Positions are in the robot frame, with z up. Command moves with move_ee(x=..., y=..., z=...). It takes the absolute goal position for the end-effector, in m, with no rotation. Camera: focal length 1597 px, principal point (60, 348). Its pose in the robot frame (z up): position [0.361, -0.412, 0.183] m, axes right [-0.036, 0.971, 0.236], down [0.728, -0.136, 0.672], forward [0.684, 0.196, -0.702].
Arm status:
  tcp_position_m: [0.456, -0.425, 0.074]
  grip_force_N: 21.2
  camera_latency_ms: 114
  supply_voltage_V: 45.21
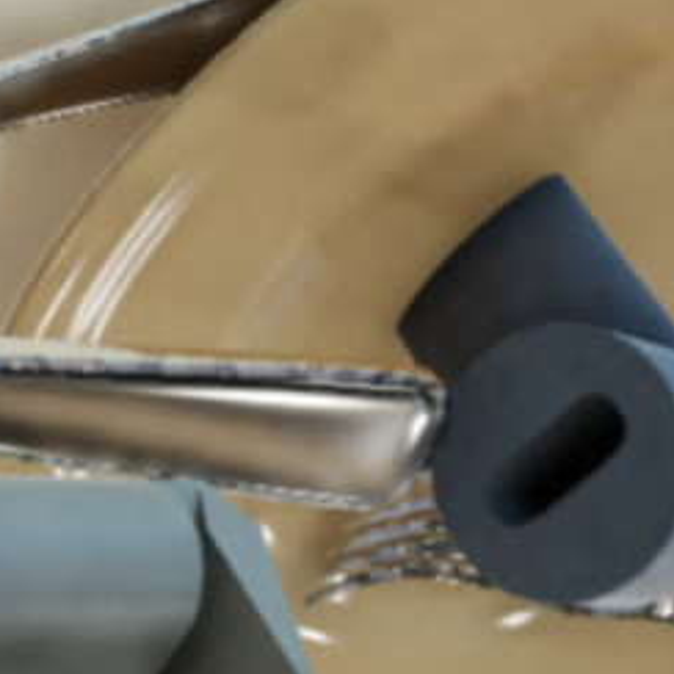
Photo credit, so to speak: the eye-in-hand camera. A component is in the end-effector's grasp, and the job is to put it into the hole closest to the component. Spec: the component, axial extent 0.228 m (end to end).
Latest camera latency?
114 ms
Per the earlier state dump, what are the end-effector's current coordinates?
[0.456, -0.425, 0.074]
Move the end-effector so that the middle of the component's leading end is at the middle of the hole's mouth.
move_ee(x=0.471, y=-0.402, z=0.068)
